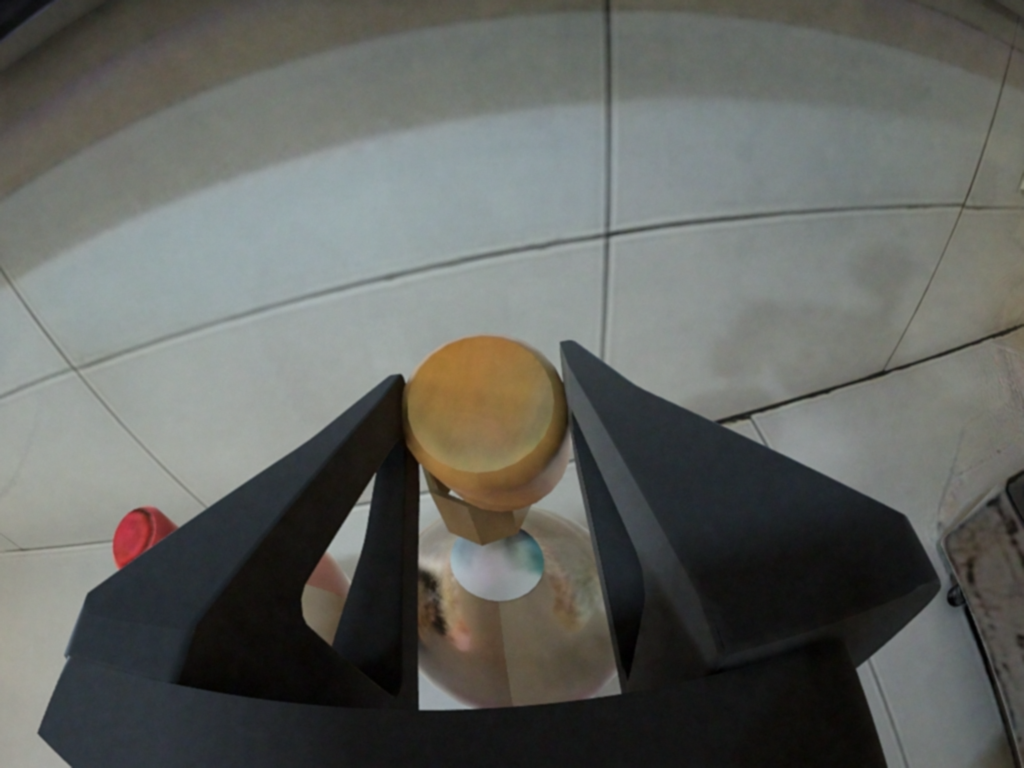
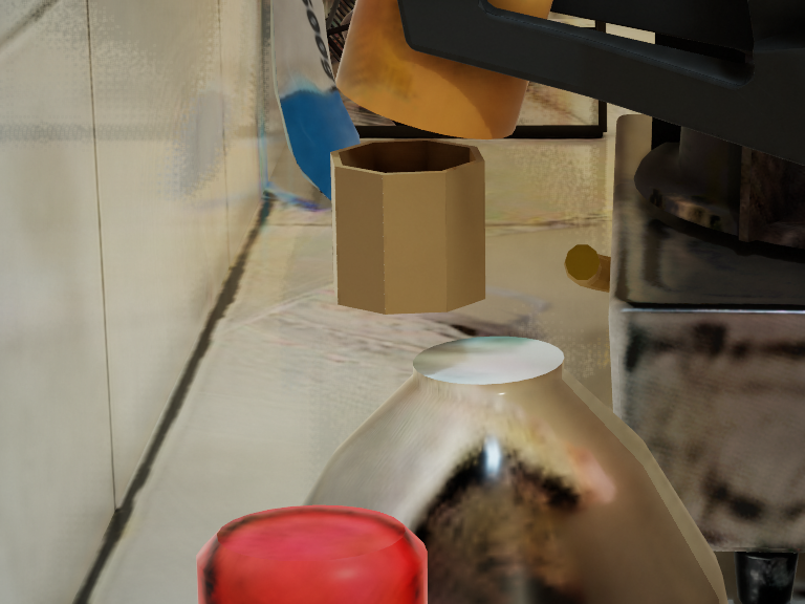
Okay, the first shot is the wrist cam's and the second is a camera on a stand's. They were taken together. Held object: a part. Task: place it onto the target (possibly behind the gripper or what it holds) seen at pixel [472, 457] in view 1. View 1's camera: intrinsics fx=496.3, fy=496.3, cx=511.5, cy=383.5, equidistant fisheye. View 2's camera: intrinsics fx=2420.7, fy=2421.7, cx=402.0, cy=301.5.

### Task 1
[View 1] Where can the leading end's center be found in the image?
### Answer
(501, 444)
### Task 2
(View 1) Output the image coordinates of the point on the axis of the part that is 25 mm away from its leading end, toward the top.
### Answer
(489, 406)
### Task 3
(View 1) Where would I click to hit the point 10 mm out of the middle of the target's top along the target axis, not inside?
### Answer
(465, 436)
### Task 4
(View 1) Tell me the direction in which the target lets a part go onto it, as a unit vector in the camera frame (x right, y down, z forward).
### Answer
[0.09, 0.65, 0.75]
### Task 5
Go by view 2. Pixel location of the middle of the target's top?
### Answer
(406, 156)
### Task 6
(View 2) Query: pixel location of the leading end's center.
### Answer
(425, 104)
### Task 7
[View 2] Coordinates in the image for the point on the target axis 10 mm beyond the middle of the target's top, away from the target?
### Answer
(405, 101)
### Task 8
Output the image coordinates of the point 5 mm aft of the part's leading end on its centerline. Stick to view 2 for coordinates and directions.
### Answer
(432, 78)
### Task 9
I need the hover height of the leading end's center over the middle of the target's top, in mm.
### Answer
7.6 mm
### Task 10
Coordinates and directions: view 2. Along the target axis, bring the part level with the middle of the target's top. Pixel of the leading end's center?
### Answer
(425, 145)
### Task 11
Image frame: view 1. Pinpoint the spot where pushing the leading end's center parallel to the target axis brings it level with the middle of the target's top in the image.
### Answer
(504, 460)
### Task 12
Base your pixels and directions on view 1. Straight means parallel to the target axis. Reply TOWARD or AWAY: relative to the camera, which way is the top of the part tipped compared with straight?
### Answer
TOWARD
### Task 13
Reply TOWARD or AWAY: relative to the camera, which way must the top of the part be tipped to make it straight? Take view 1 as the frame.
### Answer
AWAY
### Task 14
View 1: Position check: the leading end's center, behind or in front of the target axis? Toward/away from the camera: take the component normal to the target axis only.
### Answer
in front
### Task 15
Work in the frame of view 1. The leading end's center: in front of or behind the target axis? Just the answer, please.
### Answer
in front
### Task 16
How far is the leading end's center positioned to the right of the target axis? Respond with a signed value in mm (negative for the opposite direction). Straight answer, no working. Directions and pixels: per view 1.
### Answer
8.1
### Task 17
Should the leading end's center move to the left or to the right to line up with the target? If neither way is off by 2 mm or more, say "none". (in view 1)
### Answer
left
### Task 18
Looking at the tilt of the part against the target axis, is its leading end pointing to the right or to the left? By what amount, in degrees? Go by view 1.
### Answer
right, 3°
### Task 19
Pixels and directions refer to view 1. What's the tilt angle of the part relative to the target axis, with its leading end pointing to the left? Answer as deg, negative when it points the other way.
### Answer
-3
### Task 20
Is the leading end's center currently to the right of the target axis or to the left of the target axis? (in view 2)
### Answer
right
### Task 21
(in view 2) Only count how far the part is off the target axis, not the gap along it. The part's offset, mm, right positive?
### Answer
3.5 mm
